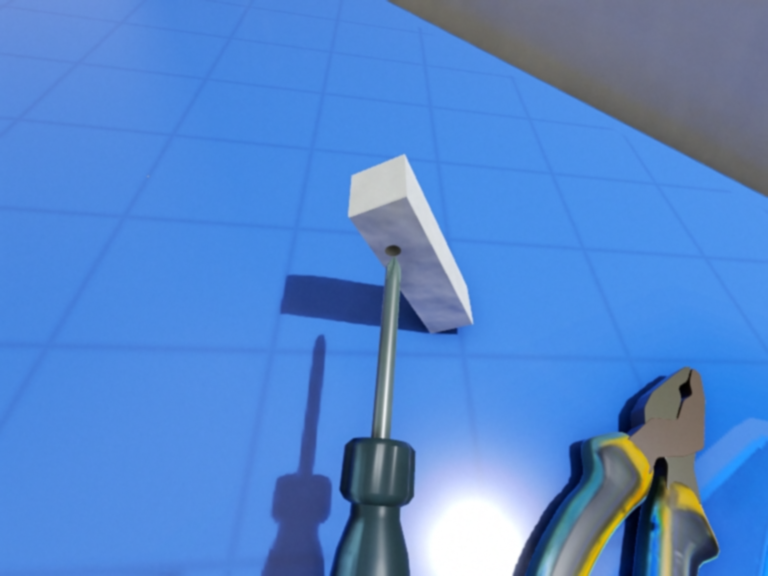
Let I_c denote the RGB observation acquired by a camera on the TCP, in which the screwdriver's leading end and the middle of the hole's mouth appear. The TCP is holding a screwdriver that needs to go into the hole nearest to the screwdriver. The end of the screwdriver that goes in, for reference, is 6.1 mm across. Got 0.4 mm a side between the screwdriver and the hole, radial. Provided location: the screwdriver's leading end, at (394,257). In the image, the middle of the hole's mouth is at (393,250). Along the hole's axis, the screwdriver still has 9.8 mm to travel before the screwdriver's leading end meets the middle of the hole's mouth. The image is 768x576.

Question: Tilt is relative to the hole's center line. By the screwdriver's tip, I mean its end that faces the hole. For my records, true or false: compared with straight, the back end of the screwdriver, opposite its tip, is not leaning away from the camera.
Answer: False
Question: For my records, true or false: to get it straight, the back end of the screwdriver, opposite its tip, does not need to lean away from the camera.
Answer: True
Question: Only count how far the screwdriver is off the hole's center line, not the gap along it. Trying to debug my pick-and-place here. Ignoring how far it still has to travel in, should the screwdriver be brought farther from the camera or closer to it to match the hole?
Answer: Farther
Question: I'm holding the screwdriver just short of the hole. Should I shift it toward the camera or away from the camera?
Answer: I should shift it away from the camera.
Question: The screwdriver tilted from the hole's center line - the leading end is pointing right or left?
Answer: right
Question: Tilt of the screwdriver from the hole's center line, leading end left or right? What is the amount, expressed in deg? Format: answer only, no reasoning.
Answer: 4° right
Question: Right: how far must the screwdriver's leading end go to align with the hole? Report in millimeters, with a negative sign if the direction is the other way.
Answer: -0.5
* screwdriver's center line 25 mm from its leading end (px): (390,314)
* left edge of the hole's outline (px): (384,251)
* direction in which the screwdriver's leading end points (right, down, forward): [0.07, -0.87, 0.48]
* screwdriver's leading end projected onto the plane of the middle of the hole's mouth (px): (393,240)
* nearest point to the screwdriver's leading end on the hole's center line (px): (393,268)
